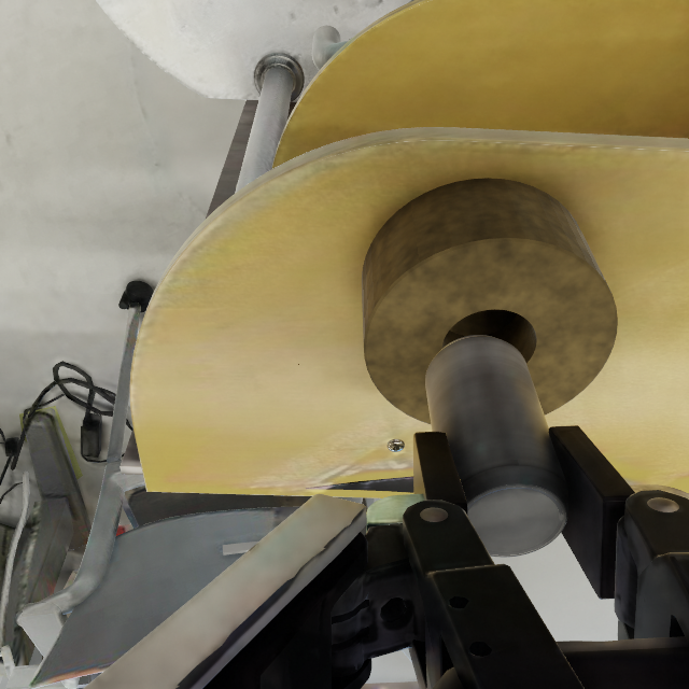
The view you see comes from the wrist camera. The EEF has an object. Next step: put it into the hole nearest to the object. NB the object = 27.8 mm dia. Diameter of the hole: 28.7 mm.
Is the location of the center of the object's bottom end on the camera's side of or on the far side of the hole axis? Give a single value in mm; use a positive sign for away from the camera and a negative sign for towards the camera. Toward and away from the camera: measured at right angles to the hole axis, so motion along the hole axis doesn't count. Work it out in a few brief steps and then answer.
Leading end at (474, 369), hole at (489, 346)
Gap along the axis ≈ 19.8 mm
Pushed straight in, it lands at (464, 324)
Its miss has a component of 26.6 px towards the camera
Scale that way ≈ 2.5 px/mm
Offset = 26.6 / 2.5 = 10.6 mm
=> -10.6

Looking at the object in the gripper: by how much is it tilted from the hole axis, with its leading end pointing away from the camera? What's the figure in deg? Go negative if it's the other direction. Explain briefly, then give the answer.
Leading end at (474, 369)
50 mm back along its center line: (507, 508)
If it were straight, that would be at (505, 521)
The difference has a component of 10.9 px towards the camera
At about 2.7 px/mm, that's 10.9 / 2.7 = 4.0 mm
Its tail end leans asin(4.0 / 50) = 5° that way, so its leading end points away from the camera
=> 5

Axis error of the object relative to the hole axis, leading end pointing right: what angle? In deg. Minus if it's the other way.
-1
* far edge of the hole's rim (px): (496, 379)
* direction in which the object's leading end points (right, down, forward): [0.00, -0.58, 0.81]
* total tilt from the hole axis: 5°
